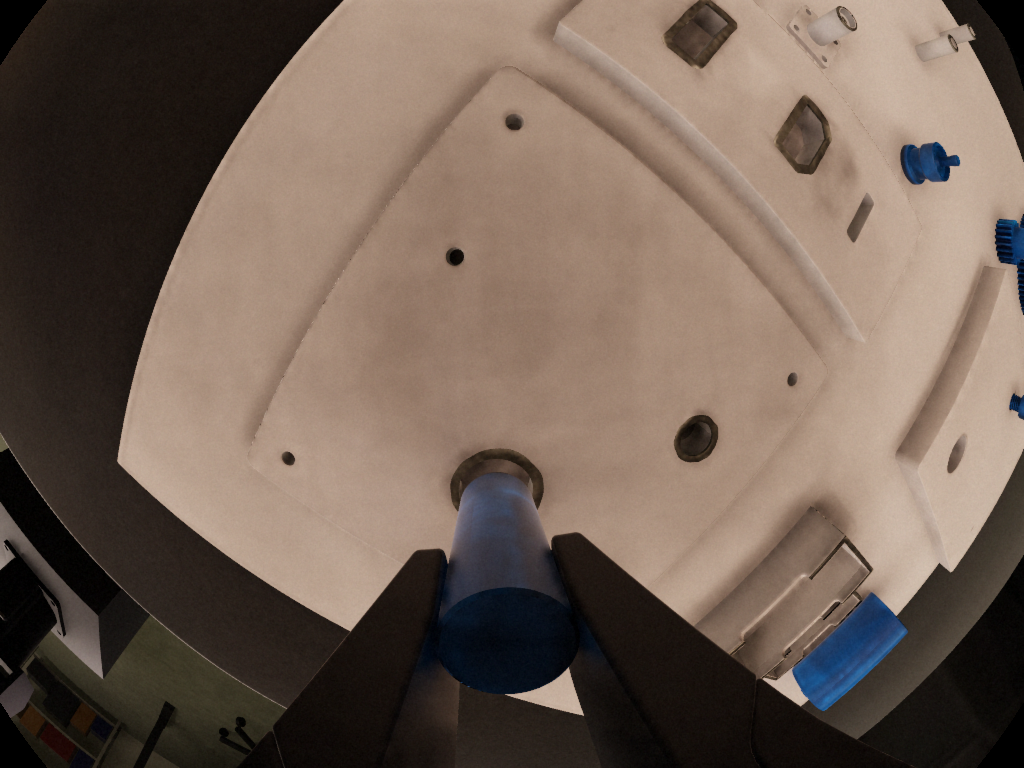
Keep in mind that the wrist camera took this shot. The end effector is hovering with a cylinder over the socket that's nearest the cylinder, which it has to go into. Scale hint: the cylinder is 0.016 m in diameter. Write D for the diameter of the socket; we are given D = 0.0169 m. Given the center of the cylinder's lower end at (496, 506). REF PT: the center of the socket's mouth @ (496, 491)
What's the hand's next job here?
Tilt the cylinder's tail end 14 degrees farther from the camera, pivoting on its leading end. Then slide it straight in.

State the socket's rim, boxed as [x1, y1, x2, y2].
[458, 459, 533, 521]

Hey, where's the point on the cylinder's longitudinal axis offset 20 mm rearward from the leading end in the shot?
(499, 544)

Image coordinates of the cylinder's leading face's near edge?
(495, 471)

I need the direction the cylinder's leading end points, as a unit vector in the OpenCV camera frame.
[-0.06, -0.04, 1.00]

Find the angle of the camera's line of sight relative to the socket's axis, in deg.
31

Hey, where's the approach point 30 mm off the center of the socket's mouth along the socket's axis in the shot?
(500, 581)

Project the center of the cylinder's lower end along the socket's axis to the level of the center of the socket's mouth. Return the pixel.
(496, 492)
